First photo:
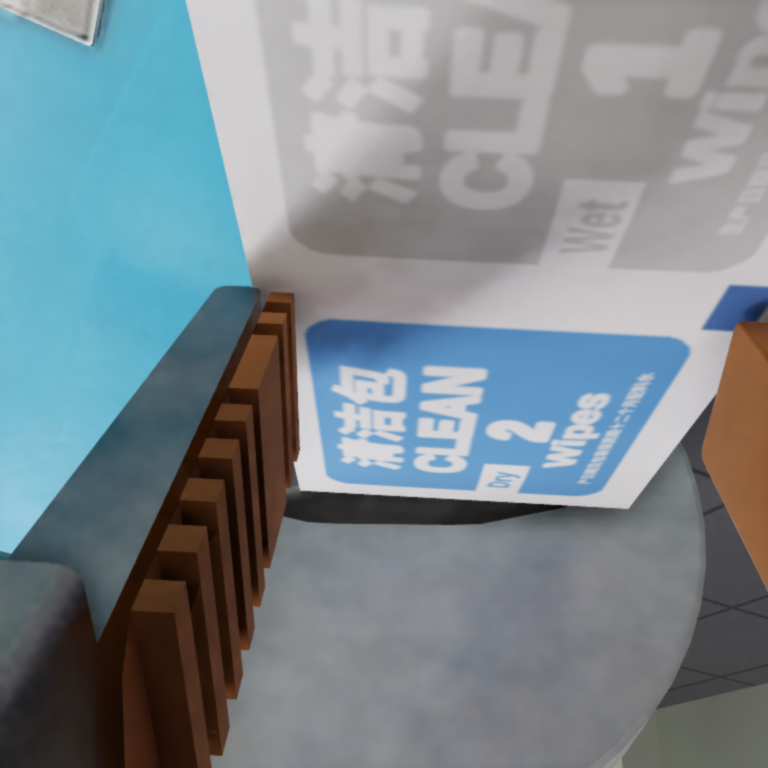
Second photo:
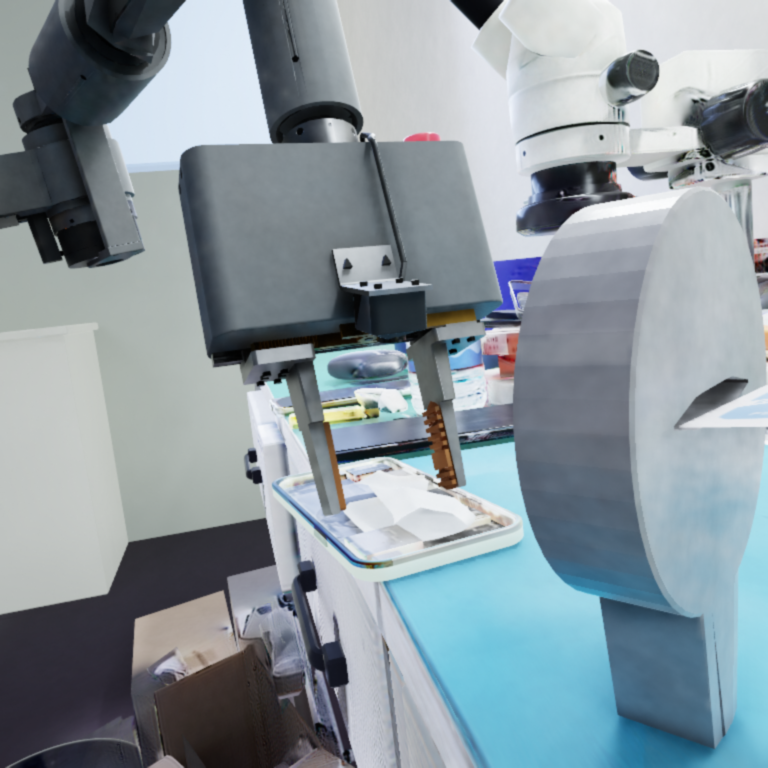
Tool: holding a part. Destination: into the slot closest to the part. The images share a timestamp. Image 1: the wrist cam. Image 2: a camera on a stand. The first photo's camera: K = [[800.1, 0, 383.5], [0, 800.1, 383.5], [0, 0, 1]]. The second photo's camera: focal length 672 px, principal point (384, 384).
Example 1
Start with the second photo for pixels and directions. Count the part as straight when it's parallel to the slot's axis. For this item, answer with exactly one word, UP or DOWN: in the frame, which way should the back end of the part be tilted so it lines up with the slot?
DOWN

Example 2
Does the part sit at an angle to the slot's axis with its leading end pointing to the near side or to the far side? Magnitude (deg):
8 deg to the far side

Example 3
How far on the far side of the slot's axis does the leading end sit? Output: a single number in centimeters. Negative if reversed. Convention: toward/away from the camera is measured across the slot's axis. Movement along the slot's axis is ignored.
-1.04

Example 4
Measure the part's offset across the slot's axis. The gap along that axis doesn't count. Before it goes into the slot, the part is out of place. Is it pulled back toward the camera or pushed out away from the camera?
Pulled back
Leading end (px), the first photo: (463, 498)
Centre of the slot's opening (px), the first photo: (394, 502)
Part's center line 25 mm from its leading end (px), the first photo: (484, 415)
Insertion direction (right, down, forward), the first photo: [0.11, 0.57, 0.81]
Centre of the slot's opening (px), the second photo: (715, 401)
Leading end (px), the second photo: (733, 401)
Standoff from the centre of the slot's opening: 0.60 cm
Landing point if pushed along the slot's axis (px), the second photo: (699, 400)
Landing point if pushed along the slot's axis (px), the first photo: (464, 517)
